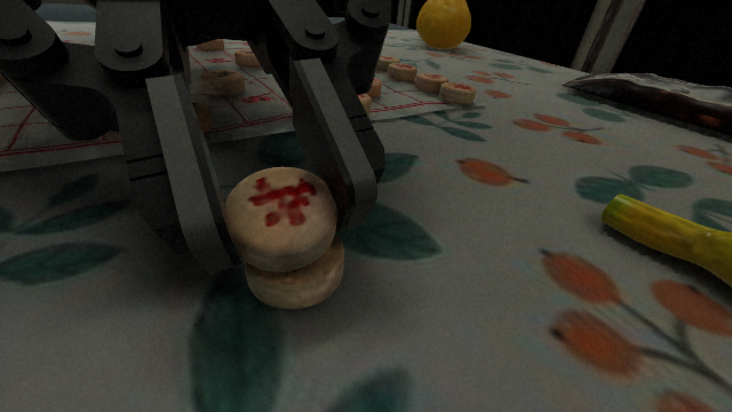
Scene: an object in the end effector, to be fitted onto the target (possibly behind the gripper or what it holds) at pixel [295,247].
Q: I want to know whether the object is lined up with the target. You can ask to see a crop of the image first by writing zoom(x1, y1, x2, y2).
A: zoom(210, 140, 420, 350)
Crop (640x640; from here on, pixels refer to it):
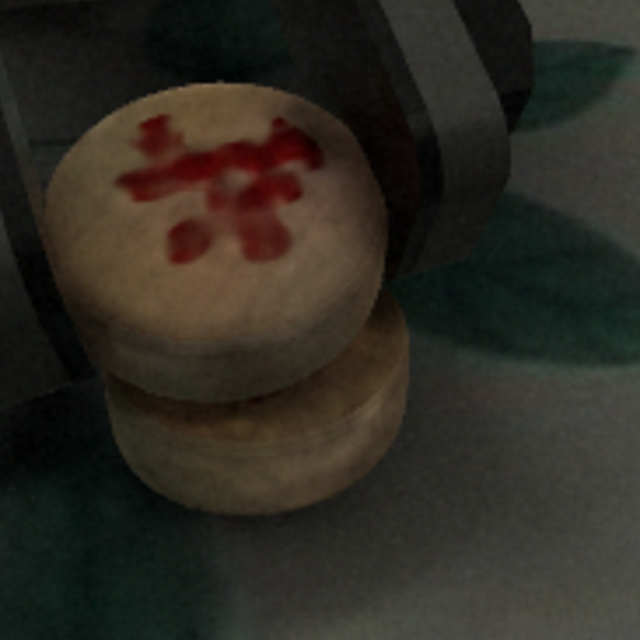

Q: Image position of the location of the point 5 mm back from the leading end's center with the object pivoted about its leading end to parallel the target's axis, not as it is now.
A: (223, 218)

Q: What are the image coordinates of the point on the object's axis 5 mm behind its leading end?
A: (222, 231)

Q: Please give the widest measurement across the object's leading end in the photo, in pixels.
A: 319 px

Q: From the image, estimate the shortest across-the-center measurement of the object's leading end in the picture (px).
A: 255 px

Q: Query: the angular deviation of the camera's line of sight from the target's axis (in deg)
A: 48°

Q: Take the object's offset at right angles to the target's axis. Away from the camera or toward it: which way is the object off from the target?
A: away

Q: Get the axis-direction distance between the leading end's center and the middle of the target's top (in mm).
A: 5.1 mm

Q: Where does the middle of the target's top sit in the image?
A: (259, 327)

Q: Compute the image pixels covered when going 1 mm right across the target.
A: 12.5

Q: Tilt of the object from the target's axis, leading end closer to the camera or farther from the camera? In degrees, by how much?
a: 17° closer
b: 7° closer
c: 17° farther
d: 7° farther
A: c

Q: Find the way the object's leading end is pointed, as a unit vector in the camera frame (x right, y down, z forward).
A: [-0.12, 0.61, 0.78]

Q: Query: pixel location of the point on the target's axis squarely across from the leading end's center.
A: (256, 279)

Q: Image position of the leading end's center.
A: (227, 268)

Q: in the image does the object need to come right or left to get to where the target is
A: right

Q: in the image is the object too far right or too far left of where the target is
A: too far left

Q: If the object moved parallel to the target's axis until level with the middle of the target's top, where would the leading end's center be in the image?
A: (231, 316)

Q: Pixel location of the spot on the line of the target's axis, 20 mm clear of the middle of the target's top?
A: (248, 117)
